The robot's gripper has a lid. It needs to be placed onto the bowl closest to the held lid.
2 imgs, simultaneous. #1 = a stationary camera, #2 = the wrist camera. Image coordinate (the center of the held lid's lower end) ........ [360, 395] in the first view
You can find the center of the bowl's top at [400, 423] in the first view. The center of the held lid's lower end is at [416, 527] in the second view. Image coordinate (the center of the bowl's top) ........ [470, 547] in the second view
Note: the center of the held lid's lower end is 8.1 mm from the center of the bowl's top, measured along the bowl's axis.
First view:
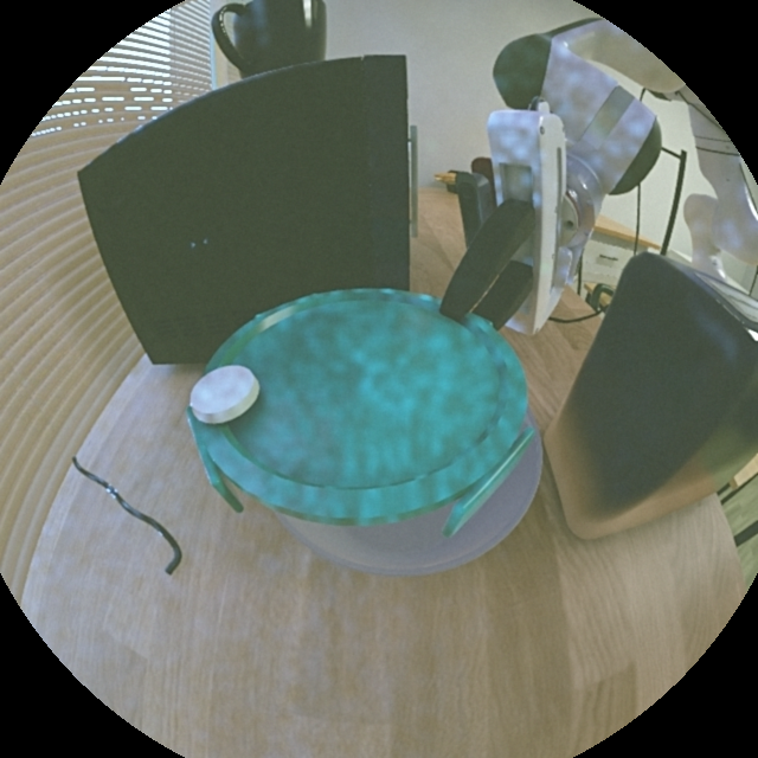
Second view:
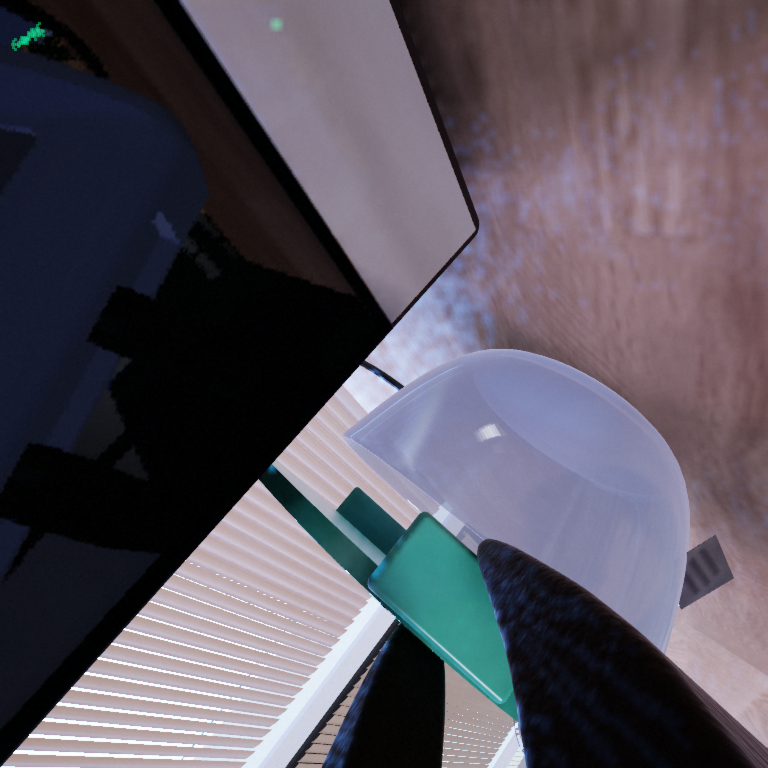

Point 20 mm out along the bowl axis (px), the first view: [401, 394]
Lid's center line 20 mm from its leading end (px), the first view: [358, 362]
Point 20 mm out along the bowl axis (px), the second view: [440, 588]
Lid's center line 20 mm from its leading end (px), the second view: [385, 567]
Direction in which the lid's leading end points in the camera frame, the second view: [0.65, -0.72, 0.26]
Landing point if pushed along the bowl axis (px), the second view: [428, 512]
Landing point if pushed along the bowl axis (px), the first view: [362, 406]

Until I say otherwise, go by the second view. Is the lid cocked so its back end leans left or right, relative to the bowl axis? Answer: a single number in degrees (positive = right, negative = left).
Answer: 0

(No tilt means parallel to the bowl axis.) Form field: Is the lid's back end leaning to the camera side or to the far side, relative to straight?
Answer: The back end leans 3° to the camera side.

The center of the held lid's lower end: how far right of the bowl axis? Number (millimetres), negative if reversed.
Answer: -21.6
